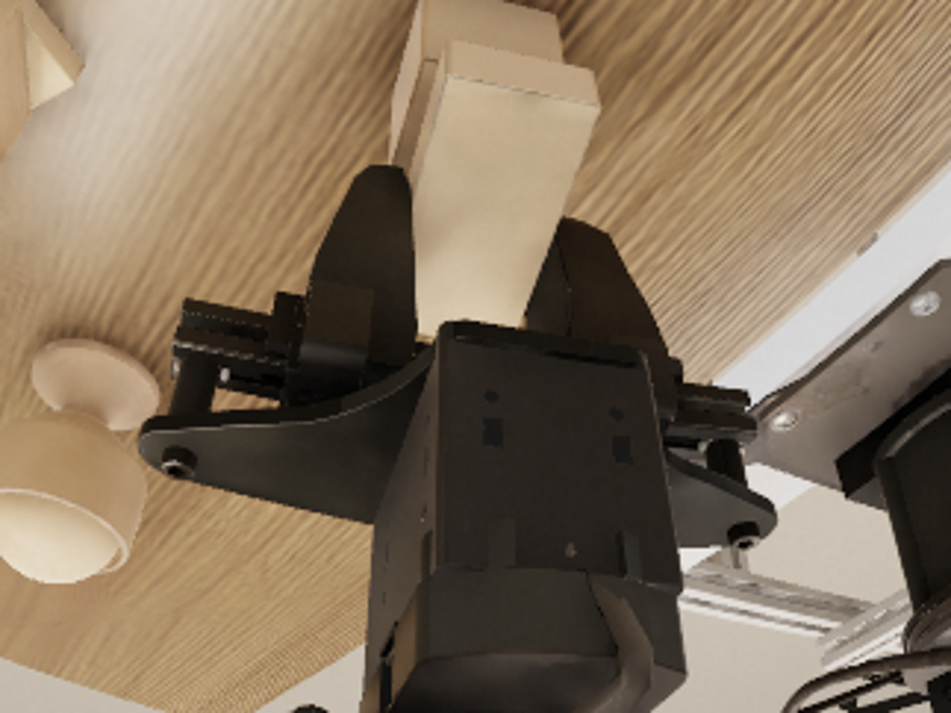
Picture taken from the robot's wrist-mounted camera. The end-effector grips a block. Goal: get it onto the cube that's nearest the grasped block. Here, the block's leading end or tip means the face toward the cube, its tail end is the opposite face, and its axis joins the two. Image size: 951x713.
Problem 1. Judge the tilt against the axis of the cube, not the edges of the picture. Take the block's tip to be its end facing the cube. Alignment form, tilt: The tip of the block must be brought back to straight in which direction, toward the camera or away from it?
The tip must be brought back 4.7° toward the camera.

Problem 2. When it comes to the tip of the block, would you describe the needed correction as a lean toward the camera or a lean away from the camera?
Toward

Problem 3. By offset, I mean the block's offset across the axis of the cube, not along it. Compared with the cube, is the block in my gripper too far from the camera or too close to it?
It's too far from the camera.
